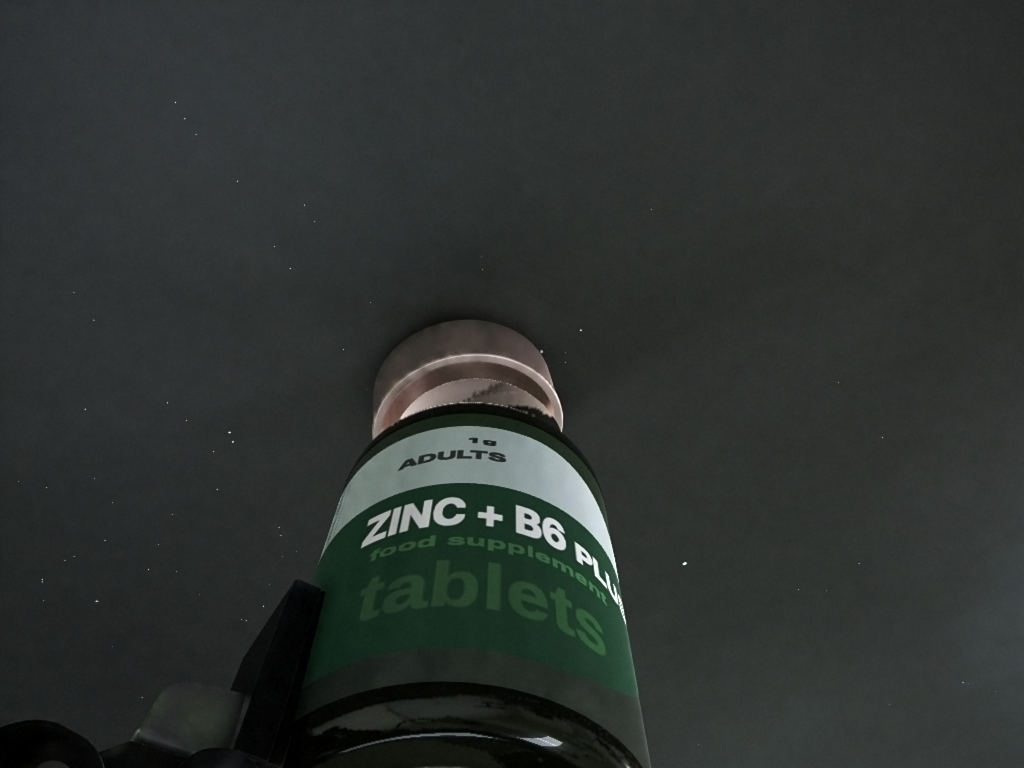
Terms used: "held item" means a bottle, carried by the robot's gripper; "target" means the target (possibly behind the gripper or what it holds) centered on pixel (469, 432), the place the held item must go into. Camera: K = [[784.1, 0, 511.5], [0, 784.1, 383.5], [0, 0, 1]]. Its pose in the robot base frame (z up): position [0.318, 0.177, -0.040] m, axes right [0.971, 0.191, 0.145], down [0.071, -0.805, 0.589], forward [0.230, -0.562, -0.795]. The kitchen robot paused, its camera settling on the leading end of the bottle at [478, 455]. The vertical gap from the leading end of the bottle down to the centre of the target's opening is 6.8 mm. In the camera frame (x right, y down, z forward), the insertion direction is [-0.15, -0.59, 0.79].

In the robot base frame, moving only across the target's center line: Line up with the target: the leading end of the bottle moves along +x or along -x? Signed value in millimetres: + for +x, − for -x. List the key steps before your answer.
Move right ≈ -1.4 mm, along [0.96, 0.28, 0.00]
Move to the far side ≈ -2.8 mm, along [0.28, -0.96, 0.00]
x: -1.4 × 0.96 + -2.8 × 0.28 = -2.1 mm
Answer: -2.1
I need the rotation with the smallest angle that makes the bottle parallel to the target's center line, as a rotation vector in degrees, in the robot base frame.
[8, 10, 0]
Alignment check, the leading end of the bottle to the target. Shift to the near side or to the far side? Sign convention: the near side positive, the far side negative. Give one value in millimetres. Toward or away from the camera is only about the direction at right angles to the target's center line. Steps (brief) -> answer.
Leading end at [478, 455], target at [469, 432]
Gap along the axis ≈ 6.8 mm
Pushed straight in, it lands at [475, 439]
Its miss has a component of 7.6 px to the far side
Scale that way ≈ 2.71 px/mm
Offset = 7.6 / 2.71 = 2.8 mm
Answer: 2.8
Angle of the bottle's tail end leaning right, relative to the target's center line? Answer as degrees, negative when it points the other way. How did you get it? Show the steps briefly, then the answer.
Leading end at [478, 455]
50 mm back along its center line: [469, 578]
If it were straight, that would be at [502, 603]
The difference has a component of 28.8 px left
At about 4.53 px/mm, that's 28.8 / 4.53 = 6.4 mm
Its tail end leans asin(6.4 / 50) = 7° that way, so its leading end points right
Answer: -7
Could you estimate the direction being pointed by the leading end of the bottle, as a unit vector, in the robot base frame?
[0.17, -0.14, -0.98]
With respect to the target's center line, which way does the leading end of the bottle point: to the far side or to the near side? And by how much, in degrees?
far side, 10°
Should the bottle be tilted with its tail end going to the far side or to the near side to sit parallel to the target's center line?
far side
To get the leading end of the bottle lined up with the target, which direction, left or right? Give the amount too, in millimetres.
left, 1.4 mm
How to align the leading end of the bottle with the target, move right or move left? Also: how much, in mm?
left, 1.4 mm
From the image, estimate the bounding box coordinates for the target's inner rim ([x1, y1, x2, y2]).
[380, 360, 554, 496]
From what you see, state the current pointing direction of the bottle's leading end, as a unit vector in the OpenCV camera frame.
[0.00, -0.45, 0.89]
